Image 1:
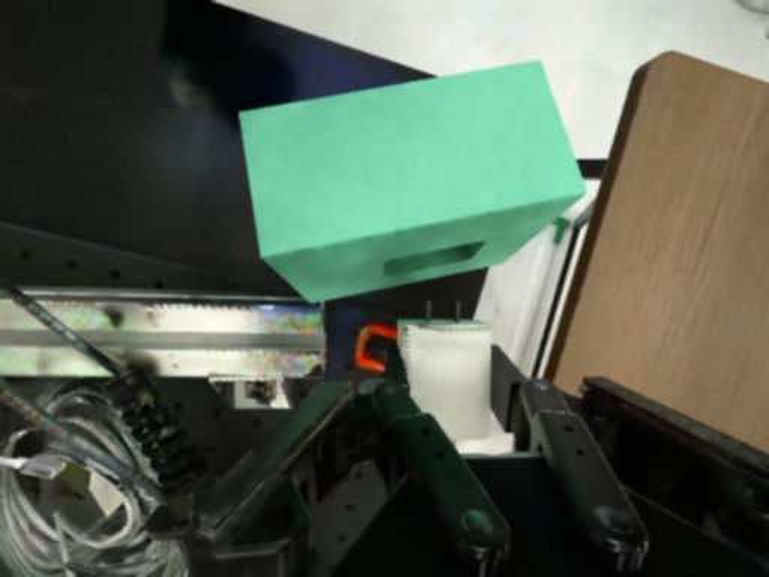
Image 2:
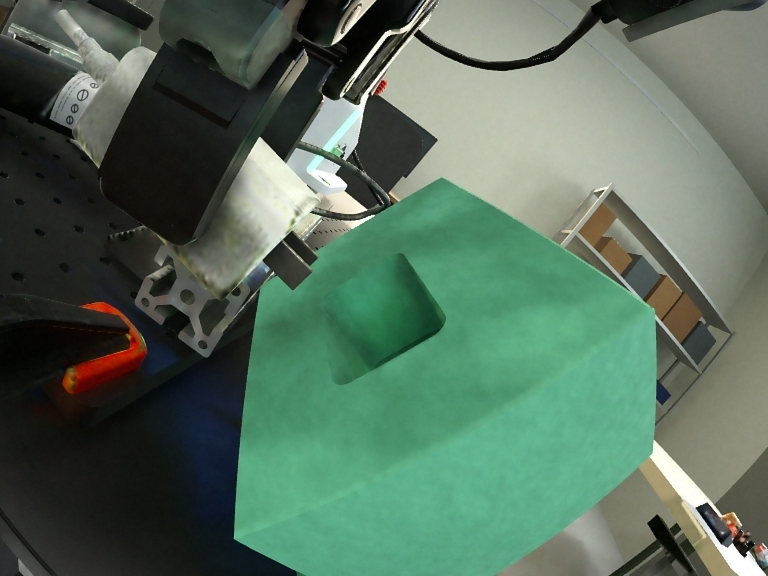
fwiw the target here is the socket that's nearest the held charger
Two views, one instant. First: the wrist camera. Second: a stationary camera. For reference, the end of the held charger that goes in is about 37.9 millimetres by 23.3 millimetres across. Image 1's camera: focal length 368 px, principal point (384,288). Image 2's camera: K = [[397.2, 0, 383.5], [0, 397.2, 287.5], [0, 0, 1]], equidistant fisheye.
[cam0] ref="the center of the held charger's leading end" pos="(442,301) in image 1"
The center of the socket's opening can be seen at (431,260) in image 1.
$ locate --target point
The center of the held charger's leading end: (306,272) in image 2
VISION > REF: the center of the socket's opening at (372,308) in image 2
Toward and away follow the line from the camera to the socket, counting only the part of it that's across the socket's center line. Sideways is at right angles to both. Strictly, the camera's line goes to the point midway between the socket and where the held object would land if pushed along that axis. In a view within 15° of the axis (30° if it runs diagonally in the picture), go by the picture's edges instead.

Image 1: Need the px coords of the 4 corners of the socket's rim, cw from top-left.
(383,260), (488,239), (471,259), (383,277)

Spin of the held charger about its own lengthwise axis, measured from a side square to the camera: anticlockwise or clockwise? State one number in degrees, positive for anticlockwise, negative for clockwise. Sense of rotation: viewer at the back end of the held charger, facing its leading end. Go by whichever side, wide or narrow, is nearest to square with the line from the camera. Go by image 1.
-12

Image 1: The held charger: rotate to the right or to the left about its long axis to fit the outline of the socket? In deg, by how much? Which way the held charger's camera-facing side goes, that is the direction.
Left, 1 deg

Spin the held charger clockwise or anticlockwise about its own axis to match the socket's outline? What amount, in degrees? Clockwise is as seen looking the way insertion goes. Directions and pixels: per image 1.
Anticlockwise, 1 deg

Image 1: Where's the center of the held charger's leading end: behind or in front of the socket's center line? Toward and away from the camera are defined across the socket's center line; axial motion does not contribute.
Behind

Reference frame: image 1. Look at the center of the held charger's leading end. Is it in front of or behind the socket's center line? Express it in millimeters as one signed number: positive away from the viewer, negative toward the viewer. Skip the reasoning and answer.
+7.6

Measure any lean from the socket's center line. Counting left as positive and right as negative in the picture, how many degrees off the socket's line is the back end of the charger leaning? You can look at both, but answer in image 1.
14°

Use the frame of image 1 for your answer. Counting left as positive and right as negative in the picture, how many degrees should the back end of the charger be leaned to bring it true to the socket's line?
-14°

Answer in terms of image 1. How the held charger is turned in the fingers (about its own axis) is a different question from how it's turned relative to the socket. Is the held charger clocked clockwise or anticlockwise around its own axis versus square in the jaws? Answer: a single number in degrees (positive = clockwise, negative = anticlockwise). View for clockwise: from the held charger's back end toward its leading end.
0

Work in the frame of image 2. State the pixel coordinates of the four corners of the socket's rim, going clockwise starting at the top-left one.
(319,297), (400,249), (451,324), (332,392)

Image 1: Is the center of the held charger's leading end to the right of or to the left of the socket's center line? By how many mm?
Right, 0.3 mm

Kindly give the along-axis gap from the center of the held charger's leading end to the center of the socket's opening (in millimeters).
17.3 mm

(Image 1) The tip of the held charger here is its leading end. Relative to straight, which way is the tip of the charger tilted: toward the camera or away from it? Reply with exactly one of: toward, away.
toward

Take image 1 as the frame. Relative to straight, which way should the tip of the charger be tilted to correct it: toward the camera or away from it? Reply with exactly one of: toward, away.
away

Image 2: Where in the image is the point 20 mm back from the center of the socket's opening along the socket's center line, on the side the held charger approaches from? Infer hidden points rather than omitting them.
(328,242)

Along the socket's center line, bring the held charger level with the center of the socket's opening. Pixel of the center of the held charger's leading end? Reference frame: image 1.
(433,264)

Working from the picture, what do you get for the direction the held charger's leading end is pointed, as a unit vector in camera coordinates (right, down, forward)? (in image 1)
[0.01, -1.00, 0.00]

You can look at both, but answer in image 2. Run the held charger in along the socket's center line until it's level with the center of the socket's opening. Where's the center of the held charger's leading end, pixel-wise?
(347,327)

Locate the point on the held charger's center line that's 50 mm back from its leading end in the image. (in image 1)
(441,415)
